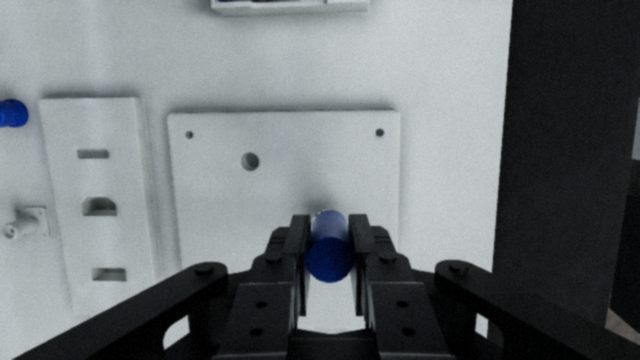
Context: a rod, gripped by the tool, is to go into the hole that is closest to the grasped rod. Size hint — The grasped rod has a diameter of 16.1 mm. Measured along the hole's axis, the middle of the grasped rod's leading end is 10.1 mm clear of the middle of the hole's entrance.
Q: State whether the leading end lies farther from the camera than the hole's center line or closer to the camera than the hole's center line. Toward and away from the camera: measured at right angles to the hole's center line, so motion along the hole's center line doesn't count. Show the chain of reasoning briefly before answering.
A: Leading end at [330, 226], hole at [329, 226]
Gap along the axis ≈ 10.1 mm
Pushed straight in, it lands at [331, 219]
Its miss has a component of 7.1 px closer to the camera
Scale that way ≈ 1.96 px/mm
Offset = 7.1 / 1.96 = 3.6 mm
Answer: closer
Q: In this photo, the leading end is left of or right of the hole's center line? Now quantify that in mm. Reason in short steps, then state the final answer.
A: Leading end at [330, 226], hole at [329, 226]
Gap along the axis ≈ 10.1 mm
Pushed straight in, it lands at [331, 219]
Its miss has a component of 0.8 px right
Scale that way ≈ 2.06 px/mm
Offset = 0.8 / 2.06 = 0.4 mm
Answer: right, 0.4 mm
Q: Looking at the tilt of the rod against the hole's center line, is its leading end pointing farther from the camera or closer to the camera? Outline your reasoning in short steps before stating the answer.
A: If it were straight, the rod would be seen about 19° from end-on
It's seen about 13° from end-on
Its rear end leans 19 - 13 = 6° closer to the camera, so its leading end points farther from the camera
Answer: farther
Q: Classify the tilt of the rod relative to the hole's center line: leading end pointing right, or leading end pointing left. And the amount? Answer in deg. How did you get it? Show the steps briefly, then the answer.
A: Leading end at [330, 226]
30 mm back along its center line: [329, 244]
If it were straight, that would be at [325, 251]
The difference has a component of 3.2 px right
At about 2.59 px/mm, that's 3.2 / 2.59 = 1.2 mm
Its rear end leans asin(1.2 / 30) = 2° that way, so its leading end points left
Answer: left, 2°
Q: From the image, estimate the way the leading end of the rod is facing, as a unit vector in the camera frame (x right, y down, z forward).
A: [0.03, -0.12, 0.99]
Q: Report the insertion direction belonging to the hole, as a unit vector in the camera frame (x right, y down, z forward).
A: [0.09, -0.21, 0.97]
